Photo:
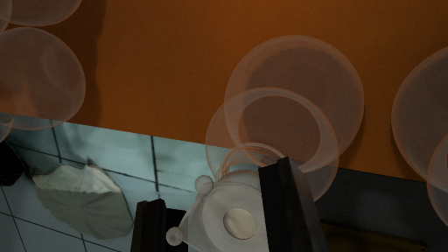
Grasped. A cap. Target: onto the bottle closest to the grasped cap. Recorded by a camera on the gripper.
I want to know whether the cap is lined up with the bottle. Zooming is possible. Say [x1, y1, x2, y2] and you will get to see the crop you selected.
[170, 72, 350, 252]
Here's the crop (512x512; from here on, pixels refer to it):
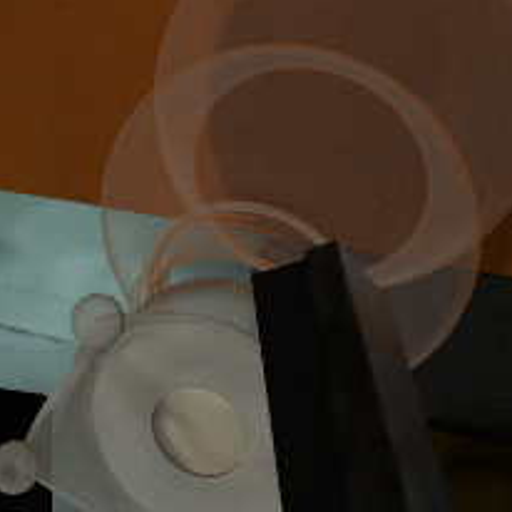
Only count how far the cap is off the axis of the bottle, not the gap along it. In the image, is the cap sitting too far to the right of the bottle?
Yes
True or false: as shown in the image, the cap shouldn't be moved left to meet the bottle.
False
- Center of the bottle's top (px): [227, 343]
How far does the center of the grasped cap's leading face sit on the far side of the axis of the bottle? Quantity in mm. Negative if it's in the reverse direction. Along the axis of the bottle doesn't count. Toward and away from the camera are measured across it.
2.0
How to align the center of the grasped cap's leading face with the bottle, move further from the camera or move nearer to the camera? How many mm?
Nearer, 2.0 mm
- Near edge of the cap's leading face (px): [273, 292]
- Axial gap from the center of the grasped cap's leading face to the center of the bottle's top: 8.1 mm
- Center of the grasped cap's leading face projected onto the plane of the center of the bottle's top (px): [239, 358]
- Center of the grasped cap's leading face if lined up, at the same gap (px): [213, 373]
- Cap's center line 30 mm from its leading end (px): [164, 484]
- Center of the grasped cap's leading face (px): [226, 389]
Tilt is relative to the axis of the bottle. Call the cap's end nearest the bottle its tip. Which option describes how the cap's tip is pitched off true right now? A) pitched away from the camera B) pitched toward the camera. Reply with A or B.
A
